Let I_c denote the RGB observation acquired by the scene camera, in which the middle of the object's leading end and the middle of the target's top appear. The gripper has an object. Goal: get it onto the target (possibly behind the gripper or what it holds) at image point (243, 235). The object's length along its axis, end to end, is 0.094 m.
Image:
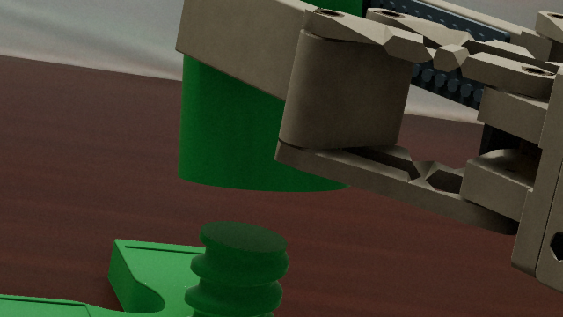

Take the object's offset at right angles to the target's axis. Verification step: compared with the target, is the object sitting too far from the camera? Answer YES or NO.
NO

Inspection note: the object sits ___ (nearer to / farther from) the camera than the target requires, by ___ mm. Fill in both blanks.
Nearer to, 1.3 mm

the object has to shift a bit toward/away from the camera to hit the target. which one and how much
away, 1.3 mm

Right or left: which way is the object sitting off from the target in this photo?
right

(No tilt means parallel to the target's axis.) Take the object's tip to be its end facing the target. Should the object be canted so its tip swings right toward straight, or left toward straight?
Left

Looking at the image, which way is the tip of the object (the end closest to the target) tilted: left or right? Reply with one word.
right

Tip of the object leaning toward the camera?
Yes
